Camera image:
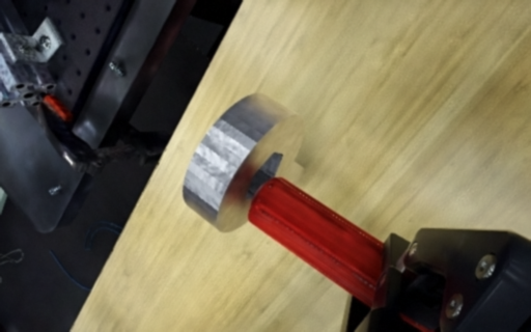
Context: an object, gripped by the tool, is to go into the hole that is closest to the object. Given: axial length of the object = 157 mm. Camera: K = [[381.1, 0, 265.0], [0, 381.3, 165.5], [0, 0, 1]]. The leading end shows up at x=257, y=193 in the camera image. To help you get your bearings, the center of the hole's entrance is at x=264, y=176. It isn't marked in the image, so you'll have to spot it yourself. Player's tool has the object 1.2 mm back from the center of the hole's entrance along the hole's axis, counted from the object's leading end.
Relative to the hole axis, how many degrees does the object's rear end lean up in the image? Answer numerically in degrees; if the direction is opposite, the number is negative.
2
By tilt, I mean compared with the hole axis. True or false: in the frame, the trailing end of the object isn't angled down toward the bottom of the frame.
True
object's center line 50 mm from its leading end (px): x=343, y=251
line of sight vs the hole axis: 73°
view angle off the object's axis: 75°
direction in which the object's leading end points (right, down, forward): [-0.81, -0.52, 0.28]
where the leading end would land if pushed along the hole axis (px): x=255, y=192
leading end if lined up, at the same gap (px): x=266, y=177
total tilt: 2°
